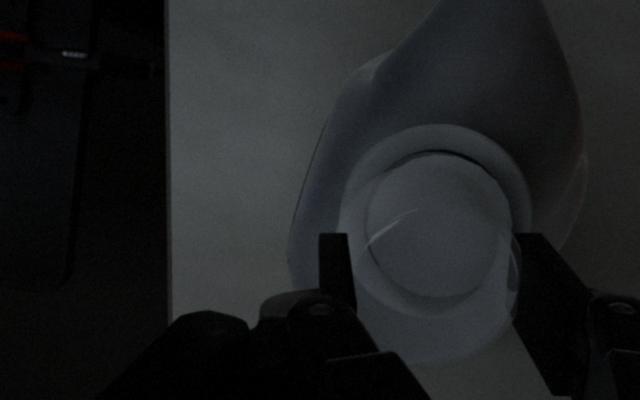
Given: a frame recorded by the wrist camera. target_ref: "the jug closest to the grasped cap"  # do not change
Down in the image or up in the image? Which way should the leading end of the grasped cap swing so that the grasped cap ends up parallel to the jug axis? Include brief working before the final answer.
Leading end at (418, 245)
20 mm back along its center line: (430, 278)
If it were straight, that would be at (421, 256)
The difference has a component of 22.9 px down in the image
At about 4.11 px/mm, that's 22.9 / 4.11 = 5.6 mm
Its back end leans asin(5.6 / 20) = 16° that way, so its leading end points up in the image
Final answer: down

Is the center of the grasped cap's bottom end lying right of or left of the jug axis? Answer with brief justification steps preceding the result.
Leading end at (418, 245), jug at (439, 226)
Gap along the axis ≈ 7.9 mm
Pushed straight on, it lands at (416, 241)
Its miss has a component of 22.4 px left
Scale that way ≈ 3.62 px/mm
Offset = 22.4 / 3.62 = 6.2 mm
Final answer: left

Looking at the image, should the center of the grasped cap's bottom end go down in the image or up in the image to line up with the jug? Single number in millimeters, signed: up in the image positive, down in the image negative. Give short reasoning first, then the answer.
Leading end at (418, 245), jug at (439, 226)
Gap along the axis ≈ 7.9 mm
Pushed straight on, it lands at (416, 241)
Its miss has a component of 15.2 px down in the image
Scale that way ≈ 3.56 px/mm
Offset = 15.2 / 3.56 = 4.3 mm
Final answer: 4.3
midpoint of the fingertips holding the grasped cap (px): (427, 268)
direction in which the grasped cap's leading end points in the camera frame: [-0.02, -0.34, 0.94]
